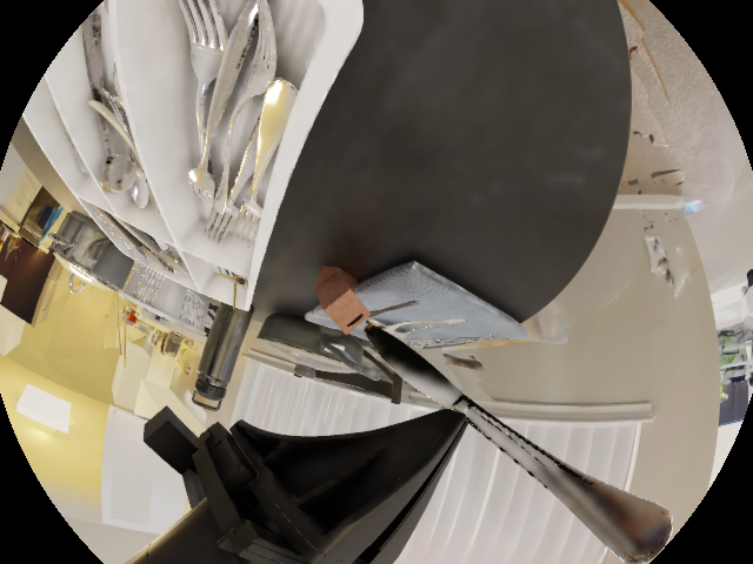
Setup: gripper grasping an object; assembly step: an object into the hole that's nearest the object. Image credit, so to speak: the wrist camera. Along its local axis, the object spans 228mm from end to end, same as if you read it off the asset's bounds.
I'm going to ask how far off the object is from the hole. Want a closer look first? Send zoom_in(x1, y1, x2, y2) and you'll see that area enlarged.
zoom_in(330, 270, 450, 390)
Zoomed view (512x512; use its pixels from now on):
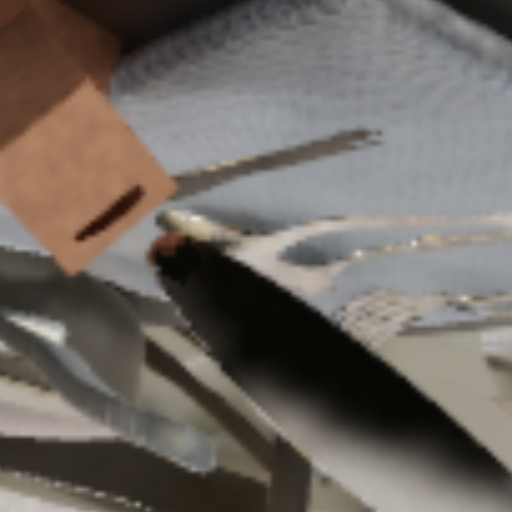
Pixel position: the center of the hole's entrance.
[110, 216]
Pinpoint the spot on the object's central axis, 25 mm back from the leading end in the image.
[213, 291]
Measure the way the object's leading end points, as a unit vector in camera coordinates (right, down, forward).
[-0.43, -0.20, 0.88]
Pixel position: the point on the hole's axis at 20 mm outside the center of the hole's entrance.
[137, 257]
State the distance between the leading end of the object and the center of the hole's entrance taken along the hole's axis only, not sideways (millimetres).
30.1
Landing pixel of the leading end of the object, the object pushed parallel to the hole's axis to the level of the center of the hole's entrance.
[112, 180]
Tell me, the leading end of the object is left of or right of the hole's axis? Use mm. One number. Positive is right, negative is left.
0.7
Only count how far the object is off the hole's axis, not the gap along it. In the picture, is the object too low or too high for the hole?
It's too high in the picture.
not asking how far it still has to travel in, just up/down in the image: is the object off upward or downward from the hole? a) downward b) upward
b
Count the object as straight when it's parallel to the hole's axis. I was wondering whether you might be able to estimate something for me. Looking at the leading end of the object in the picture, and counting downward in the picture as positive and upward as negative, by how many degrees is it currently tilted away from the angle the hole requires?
+4°
